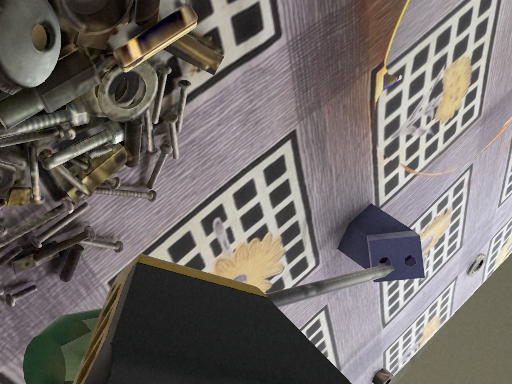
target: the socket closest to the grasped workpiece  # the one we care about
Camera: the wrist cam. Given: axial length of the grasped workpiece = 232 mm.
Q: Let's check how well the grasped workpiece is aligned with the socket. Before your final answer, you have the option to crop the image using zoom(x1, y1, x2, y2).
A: zoom(340, 210, 440, 310)
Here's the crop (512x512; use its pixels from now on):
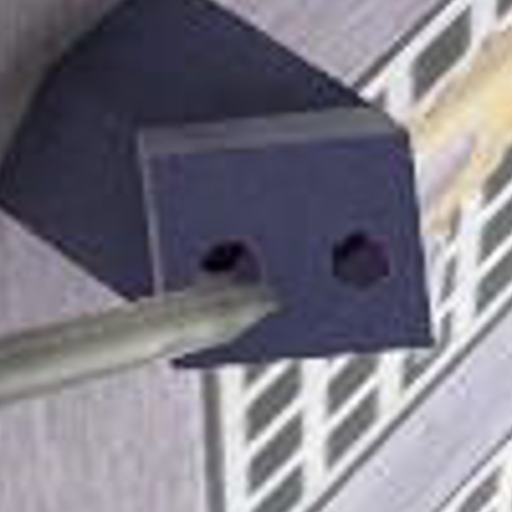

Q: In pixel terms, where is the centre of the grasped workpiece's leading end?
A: x=267, y=299

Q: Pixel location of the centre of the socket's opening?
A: x=230, y=274

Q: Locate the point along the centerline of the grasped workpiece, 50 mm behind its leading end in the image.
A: x=81, y=344

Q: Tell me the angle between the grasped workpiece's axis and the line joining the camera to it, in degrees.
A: 21 deg

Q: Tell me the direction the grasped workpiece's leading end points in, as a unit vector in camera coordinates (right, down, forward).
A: [0.54, 0.02, 0.84]

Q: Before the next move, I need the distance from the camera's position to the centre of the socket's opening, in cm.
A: 37.4 cm

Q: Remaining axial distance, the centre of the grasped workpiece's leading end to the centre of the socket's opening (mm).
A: Hard to tell when looking along the axis: roughly 21 to 60 mm. A look from the side would settle it.

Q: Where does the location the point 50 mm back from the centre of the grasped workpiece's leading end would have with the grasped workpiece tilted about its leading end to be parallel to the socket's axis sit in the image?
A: x=312, y=381

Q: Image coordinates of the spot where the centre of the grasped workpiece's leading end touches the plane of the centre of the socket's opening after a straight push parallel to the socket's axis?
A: x=248, y=263

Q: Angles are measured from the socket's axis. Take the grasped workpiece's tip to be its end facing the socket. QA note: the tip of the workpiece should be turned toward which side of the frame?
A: Left

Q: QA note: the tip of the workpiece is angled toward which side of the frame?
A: Right

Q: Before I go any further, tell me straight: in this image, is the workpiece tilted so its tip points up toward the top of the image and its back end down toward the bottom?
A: No

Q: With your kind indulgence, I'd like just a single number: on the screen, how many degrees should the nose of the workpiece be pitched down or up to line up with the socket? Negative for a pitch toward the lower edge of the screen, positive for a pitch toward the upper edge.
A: +2°

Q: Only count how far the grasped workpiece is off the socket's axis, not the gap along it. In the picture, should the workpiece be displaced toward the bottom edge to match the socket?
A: Yes

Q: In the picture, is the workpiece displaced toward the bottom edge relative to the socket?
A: No
